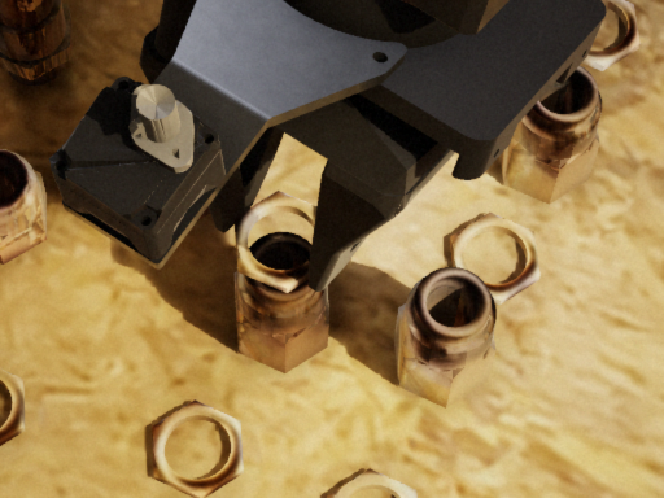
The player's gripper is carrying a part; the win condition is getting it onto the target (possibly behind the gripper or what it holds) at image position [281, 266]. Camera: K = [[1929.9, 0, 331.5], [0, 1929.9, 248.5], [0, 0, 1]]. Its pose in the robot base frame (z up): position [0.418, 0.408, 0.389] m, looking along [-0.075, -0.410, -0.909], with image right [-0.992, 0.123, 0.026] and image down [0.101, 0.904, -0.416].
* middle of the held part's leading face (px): x=282, y=243
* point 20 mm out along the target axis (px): x=282, y=235
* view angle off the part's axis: 24.1°
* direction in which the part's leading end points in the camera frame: [-0.01, 0.41, 0.91]
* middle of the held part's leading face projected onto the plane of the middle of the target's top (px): x=282, y=253
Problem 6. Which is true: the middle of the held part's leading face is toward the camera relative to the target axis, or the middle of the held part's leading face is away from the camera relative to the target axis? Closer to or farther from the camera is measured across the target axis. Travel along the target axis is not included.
away
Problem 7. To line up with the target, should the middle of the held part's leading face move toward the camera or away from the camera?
toward
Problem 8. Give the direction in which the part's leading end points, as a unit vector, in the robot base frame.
[-0.01, -0.01, -1.00]
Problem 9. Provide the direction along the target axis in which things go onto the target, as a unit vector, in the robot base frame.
[0.00, 0.00, -1.00]
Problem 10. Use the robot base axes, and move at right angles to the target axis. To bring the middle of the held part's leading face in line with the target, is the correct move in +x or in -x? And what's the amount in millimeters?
0.6 mm +x
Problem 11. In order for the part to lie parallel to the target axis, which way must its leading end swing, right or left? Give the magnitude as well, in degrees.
0.7° left
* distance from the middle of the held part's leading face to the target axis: 3.8 mm
